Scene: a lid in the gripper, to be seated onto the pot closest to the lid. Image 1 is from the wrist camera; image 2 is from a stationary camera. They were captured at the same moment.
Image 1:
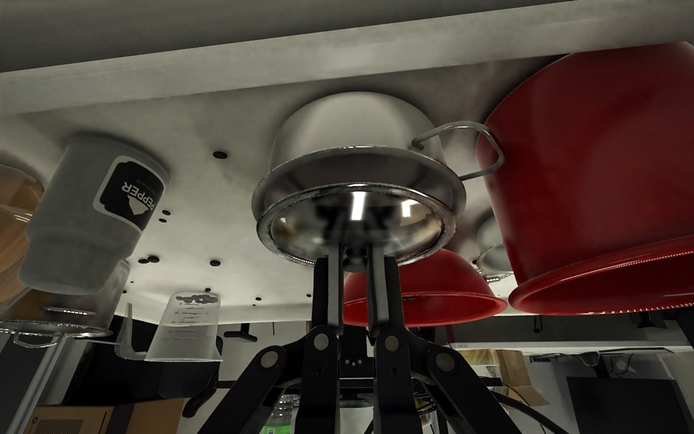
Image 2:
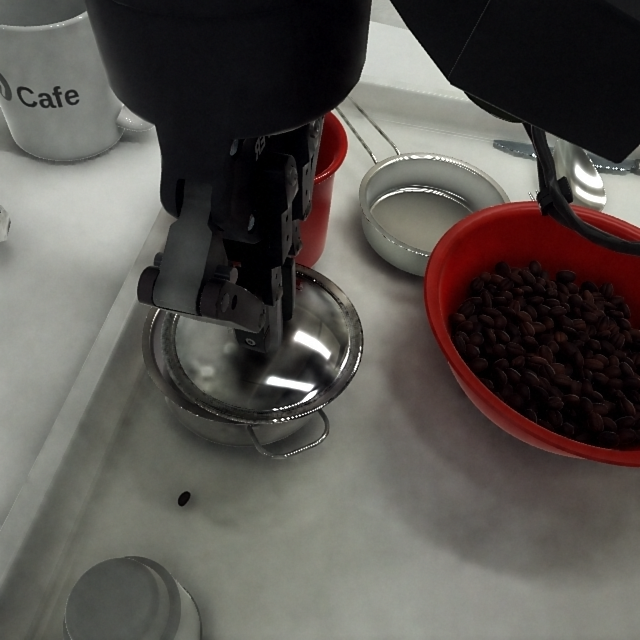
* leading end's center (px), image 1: (355, 236)
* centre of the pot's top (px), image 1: (357, 219)
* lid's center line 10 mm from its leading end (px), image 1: (355, 254)
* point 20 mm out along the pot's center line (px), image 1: (359, 258)
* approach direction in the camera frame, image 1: [-0.01, -0.87, 0.50]
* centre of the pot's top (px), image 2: (245, 333)
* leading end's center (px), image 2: (263, 334)
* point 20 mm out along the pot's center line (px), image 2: (245, 307)
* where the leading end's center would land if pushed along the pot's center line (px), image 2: (263, 340)
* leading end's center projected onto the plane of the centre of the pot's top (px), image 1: (355, 228)
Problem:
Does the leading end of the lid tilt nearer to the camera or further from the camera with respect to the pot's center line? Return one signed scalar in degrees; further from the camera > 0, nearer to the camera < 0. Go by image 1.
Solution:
-1
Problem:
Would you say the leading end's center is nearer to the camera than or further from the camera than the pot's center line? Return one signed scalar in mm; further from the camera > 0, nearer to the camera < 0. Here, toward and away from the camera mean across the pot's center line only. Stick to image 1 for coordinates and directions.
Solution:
9.4
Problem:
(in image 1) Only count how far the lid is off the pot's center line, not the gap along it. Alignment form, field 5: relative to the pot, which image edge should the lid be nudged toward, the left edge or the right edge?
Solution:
Right edge
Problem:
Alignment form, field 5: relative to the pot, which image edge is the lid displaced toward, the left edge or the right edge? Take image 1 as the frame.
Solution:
Left edge
